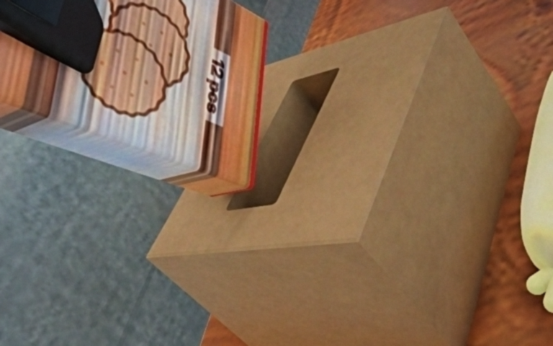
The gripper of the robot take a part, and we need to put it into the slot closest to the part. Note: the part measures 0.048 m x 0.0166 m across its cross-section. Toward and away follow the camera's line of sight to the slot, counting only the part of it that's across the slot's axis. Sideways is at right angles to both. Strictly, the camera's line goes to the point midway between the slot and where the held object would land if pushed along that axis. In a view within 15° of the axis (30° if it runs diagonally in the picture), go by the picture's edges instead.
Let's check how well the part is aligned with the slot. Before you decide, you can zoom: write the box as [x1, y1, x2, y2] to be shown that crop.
[110, 0, 450, 340]
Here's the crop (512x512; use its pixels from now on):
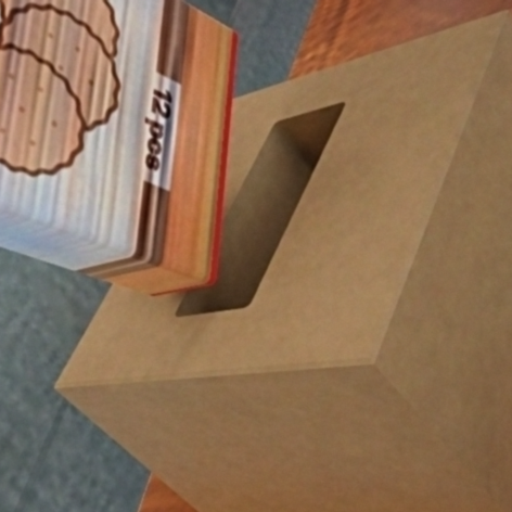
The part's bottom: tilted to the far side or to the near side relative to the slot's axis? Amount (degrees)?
Far side, 16°
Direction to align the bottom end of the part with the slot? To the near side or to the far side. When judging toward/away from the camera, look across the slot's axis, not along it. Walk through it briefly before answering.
Bottom at (197, 163), slot at (263, 205)
Gap along the axis ≈ 12.9 mm
Pushed straight in, it lands at (239, 211)
Its miss has a component of 11.1 px to the far side
Scale that way ≈ 2.55 px/mm
Offset = 11.1 / 2.55 = 4.4 mm
=> Near side
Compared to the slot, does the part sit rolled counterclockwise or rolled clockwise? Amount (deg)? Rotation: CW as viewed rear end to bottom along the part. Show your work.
Across its bottom, its midline runs from (184, 292) to (209, 44)
Matched to the slot, that would run from (182, 292) to (211, 43)
So it's rolled about 2° counterclockwise
=> Counterclockwise, 2°
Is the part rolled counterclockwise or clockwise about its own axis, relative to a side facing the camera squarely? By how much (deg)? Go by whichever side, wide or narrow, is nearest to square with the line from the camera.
Counterclockwise, 29°
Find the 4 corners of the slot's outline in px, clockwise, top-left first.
(275, 121), (347, 100), (248, 307), (172, 317)
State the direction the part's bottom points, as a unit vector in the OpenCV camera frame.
[0.69, 0.27, 0.68]
